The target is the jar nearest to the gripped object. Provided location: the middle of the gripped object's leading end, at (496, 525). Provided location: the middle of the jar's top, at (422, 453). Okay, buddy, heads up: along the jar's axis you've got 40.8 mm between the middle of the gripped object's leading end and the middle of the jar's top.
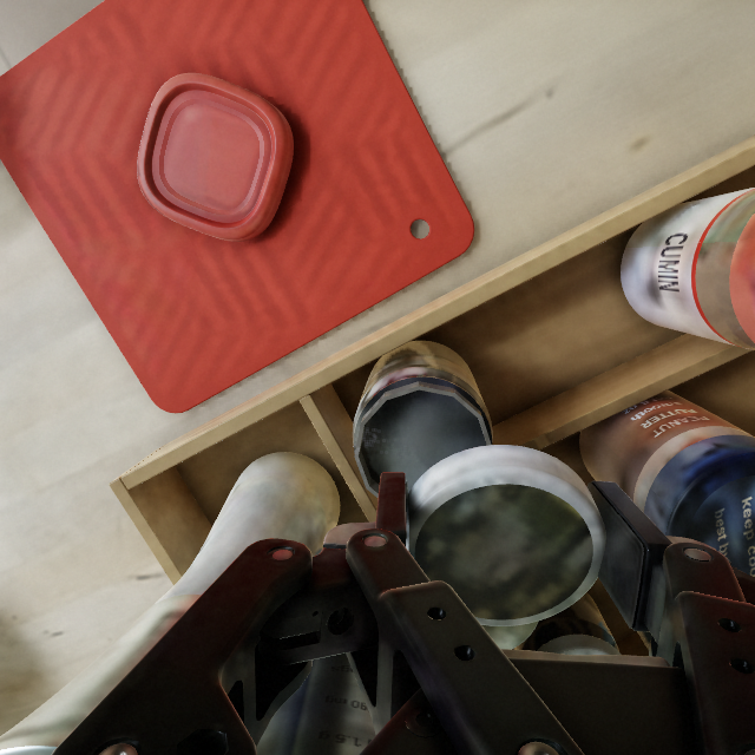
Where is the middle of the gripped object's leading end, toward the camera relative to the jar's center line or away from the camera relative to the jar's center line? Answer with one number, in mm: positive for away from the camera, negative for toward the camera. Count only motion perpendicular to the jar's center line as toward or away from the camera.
10
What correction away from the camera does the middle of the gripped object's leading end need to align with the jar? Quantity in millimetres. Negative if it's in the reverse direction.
-10
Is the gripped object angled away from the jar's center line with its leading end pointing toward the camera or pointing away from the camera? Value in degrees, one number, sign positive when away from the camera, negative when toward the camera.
-13.9
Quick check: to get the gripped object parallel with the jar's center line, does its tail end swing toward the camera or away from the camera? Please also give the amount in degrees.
toward, 13.9°
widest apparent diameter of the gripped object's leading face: 195 px
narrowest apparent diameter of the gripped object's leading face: 153 px
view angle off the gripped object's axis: 40.9°
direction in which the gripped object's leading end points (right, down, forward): [0.07, -0.43, 0.90]
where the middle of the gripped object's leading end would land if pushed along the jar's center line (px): (480, 472)
